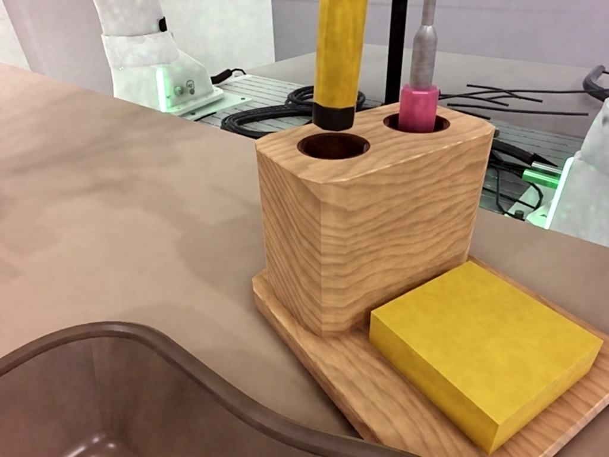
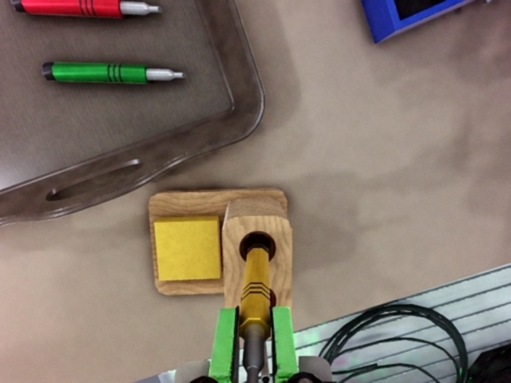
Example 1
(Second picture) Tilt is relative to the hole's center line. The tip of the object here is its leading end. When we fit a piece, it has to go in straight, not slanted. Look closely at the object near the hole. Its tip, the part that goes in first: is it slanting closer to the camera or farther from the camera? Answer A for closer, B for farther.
A

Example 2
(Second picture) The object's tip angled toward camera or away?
toward

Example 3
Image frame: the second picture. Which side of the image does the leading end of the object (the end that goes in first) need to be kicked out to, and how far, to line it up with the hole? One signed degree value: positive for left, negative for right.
4°
